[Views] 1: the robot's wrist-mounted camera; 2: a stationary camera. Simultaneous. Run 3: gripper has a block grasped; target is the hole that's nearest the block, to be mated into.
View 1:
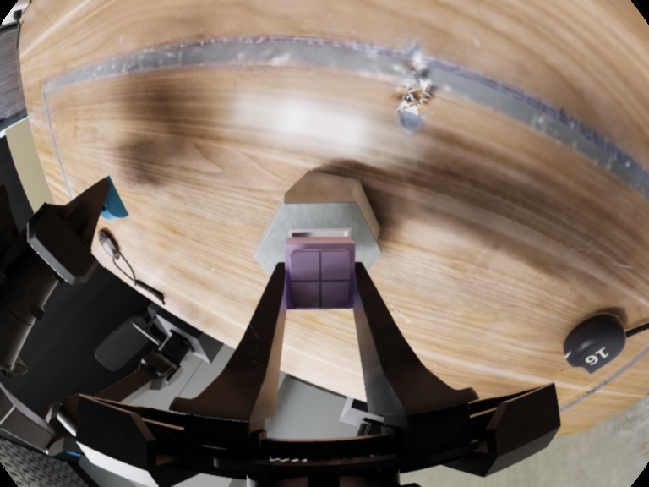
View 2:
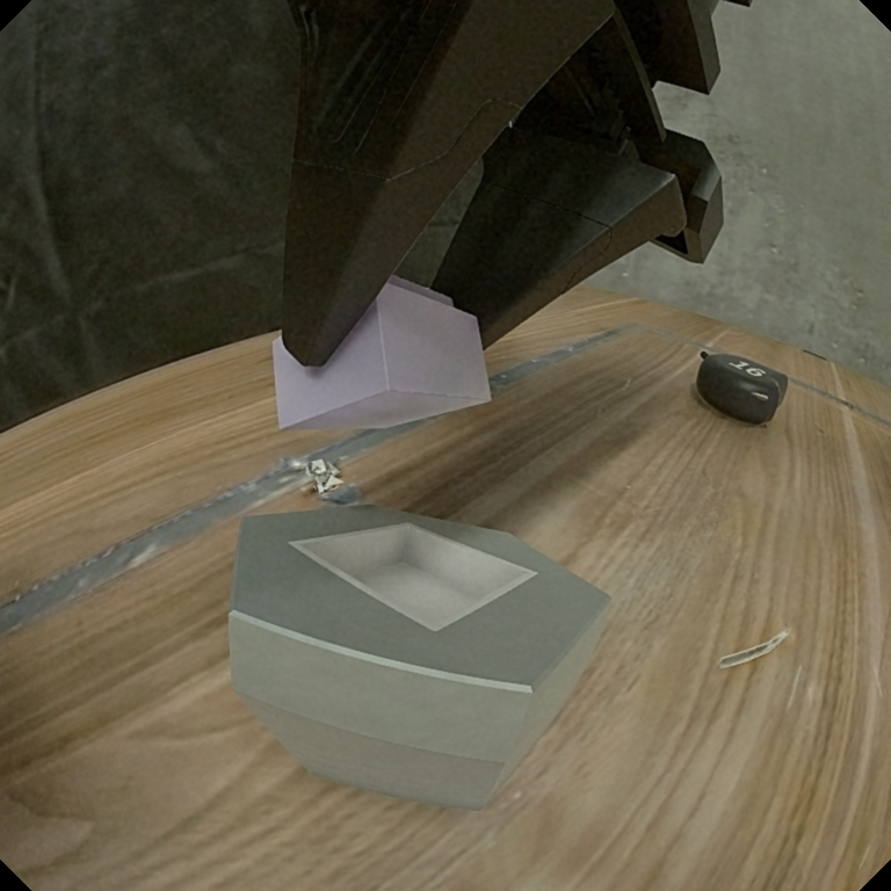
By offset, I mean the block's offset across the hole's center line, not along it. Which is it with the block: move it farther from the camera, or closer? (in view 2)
Move it closer to the camera, 5 mm.
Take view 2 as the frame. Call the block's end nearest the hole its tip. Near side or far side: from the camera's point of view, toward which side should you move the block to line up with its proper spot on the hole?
Near side
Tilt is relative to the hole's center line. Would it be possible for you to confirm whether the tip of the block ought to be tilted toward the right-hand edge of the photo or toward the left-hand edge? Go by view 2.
It ought to be tilted toward the left-hand edge.
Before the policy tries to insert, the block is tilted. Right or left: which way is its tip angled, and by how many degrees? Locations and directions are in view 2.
Right, 18 degrees
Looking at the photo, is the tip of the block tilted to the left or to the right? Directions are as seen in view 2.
To the right.
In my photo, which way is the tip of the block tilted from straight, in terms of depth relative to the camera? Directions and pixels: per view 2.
Toward the camera
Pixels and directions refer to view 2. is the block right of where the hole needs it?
no
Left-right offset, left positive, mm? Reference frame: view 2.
11 mm
